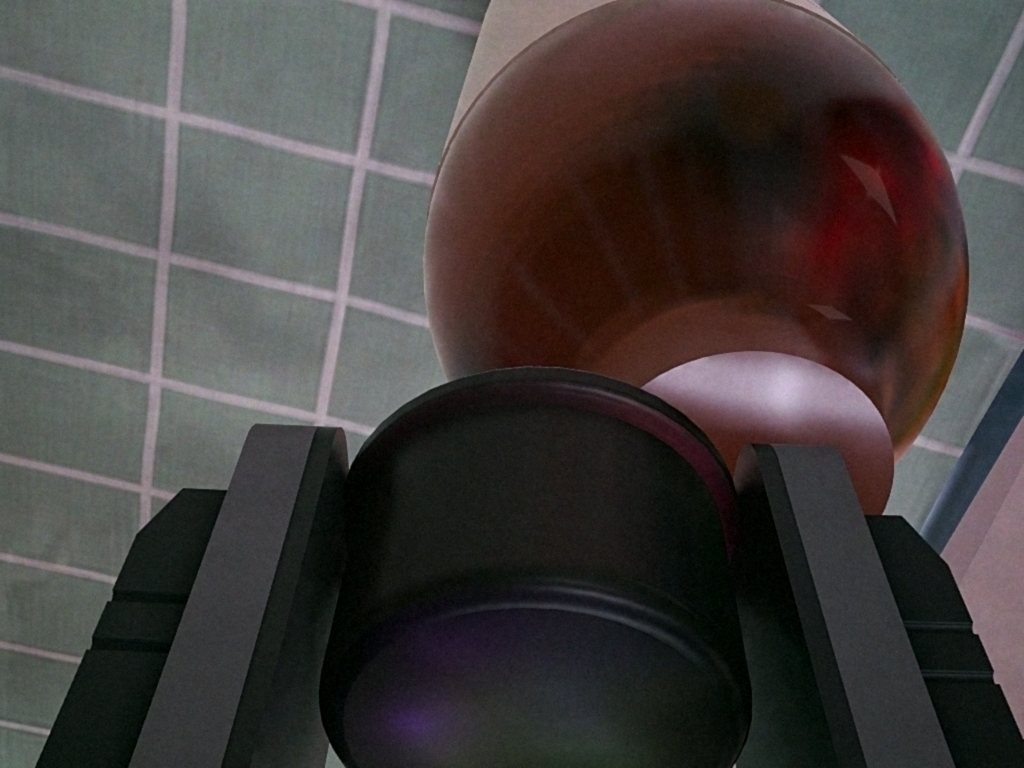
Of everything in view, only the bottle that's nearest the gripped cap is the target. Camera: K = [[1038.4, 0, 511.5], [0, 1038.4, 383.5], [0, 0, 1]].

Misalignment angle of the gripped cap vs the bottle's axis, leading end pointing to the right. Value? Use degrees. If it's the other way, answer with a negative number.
1
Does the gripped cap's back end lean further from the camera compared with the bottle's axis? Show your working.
Leading end at [538, 524]
20 mm back along its center line: [533, 725]
If it were straight, that would be at [534, 705]
The difference has a component of 21.5 px further from the camera
At about 10.33 px/mm, that's 21.5 / 10.33 = 2.1 mm
Its back end leans asin(2.1 / 20) = 6° that way, so its leading end points nearer to the camera
So: yes
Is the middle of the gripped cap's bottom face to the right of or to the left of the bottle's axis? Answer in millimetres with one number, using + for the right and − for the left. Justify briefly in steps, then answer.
Leading end at [538, 524], bottle at [738, 484]
Gap along the axis ≈ 3.4 mm
Pushed straight on, it lands at [539, 500]
Its miss has a component of 199.9 px to the left
Scale that way ≈ 11.52 px/mm
Offset = 199.9 / 11.52 = 17.4 mm
So: -17.4
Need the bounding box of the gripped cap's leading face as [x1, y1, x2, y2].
[344, 364, 736, 653]
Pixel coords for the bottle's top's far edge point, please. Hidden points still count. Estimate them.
[745, 600]
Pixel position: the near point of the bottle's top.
[731, 350]
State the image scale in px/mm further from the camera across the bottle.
9.4
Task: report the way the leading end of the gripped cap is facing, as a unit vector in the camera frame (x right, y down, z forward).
[0.04, -0.59, 0.81]
